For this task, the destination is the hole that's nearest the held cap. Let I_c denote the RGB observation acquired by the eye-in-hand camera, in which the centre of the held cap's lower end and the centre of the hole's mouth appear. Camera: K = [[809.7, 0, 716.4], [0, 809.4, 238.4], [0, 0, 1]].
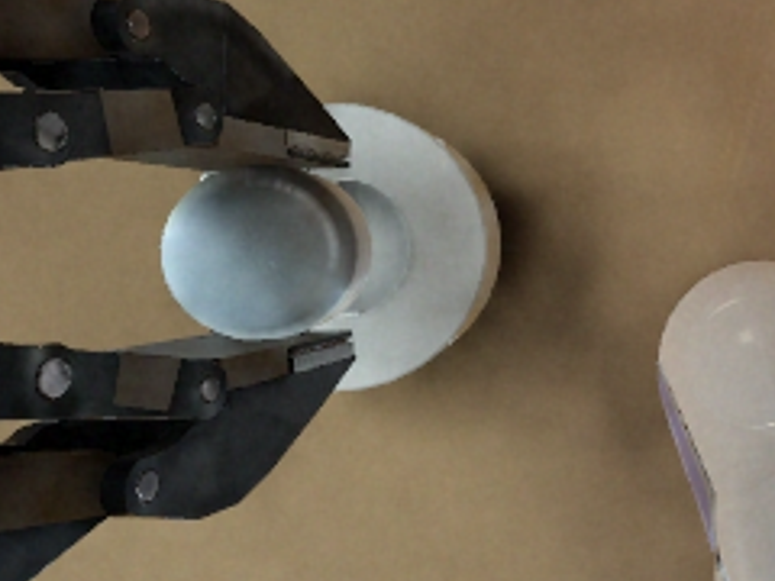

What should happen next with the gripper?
Swing the held cap's rear end 6.6° away from the camera, pivoting on its leading end. Move the held cap 0.8 mm away from the camera. Then guide it straight in.
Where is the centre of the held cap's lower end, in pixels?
[285, 250]
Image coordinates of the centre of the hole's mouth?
[337, 247]
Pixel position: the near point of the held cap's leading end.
[373, 244]
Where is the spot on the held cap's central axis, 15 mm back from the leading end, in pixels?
[263, 251]
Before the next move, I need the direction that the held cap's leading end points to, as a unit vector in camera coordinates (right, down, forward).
[-0.25, 0.00, 0.97]
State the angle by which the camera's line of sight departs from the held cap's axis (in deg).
13.5°
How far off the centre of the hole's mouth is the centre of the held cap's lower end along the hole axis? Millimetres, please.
34.9 mm
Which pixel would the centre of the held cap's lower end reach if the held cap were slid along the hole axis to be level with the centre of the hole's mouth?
[341, 246]
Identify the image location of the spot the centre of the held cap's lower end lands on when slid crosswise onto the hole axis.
[280, 251]
